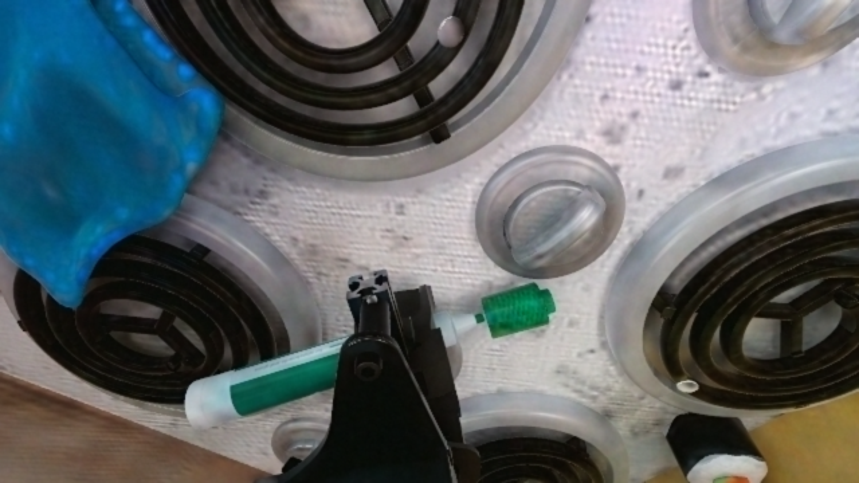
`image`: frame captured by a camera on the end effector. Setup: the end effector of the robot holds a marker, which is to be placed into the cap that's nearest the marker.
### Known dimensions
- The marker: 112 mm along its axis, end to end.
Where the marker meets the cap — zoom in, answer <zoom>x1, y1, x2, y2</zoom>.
<zoom>420, 270, 560, 410</zoom>
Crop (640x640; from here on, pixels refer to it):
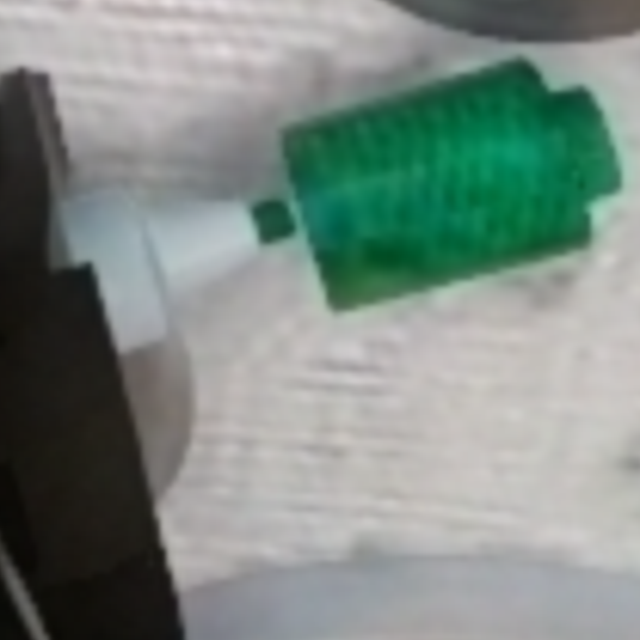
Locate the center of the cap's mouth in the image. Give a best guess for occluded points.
x=302, y=220
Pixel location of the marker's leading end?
x=290, y=215
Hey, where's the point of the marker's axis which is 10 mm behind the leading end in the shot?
x=181, y=248
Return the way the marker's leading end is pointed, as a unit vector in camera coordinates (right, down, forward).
[0.96, -0.27, 0.10]
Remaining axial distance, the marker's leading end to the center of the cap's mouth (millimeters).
1 mm
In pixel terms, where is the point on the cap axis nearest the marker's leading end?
x=292, y=223
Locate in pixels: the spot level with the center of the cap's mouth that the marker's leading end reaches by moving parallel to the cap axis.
x=300, y=212
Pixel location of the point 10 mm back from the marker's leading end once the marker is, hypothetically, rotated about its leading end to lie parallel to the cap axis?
x=180, y=245
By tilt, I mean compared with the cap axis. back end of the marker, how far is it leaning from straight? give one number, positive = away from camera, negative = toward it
-11°
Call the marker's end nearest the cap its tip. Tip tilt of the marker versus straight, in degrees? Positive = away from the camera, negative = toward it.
+11°
